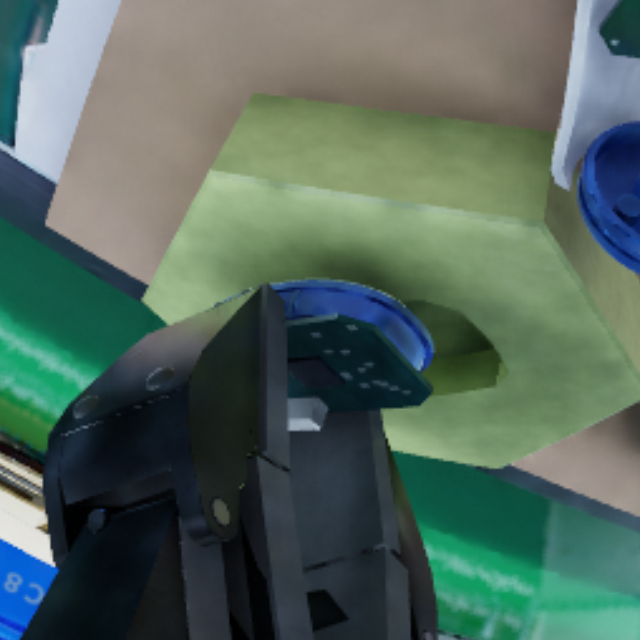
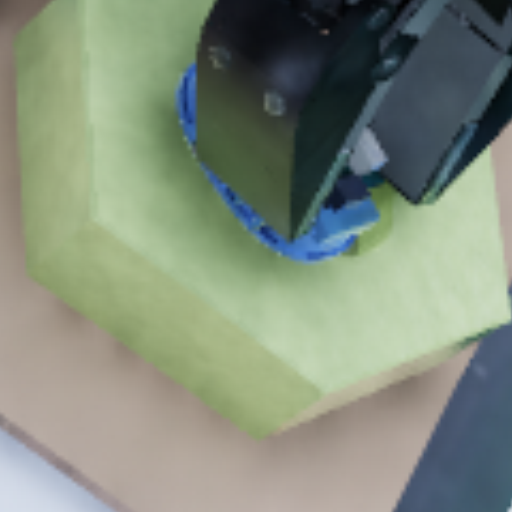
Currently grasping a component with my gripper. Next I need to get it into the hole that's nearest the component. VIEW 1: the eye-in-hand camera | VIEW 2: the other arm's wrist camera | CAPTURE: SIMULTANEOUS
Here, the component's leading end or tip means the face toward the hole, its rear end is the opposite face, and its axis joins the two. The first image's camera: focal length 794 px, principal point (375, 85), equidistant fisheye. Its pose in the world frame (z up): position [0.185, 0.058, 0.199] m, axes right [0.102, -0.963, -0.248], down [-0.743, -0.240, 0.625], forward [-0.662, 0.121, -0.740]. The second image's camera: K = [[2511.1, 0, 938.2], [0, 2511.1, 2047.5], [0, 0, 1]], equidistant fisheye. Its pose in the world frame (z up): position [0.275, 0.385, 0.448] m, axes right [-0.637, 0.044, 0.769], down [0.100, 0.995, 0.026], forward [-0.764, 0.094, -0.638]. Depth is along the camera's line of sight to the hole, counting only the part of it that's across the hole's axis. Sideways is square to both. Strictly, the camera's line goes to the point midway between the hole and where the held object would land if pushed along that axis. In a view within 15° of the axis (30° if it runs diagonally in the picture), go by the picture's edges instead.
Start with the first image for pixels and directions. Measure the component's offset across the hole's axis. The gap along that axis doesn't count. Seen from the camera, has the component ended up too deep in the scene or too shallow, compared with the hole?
Too shallow
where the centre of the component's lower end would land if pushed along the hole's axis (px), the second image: (246, 177)
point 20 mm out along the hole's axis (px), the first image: (356, 439)

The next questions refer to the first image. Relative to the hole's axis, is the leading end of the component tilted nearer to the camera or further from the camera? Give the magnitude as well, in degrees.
further, 1°

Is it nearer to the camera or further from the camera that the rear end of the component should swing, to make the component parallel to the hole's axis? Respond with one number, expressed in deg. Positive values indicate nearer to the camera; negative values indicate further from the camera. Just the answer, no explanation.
-1
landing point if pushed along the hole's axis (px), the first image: (324, 307)
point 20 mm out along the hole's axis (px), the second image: (371, 97)
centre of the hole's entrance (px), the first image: (381, 356)
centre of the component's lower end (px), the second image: (262, 164)
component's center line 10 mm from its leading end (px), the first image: (302, 369)
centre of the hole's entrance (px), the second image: (304, 147)

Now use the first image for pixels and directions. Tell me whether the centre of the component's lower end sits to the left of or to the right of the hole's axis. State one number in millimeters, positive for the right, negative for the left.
-14

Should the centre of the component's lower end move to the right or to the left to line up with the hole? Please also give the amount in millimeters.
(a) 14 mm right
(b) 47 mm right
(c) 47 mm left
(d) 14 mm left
a
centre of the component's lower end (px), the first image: (317, 327)

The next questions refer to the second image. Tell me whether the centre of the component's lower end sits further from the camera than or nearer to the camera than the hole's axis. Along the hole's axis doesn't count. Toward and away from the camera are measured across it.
nearer

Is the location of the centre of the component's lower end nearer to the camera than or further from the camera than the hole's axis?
nearer
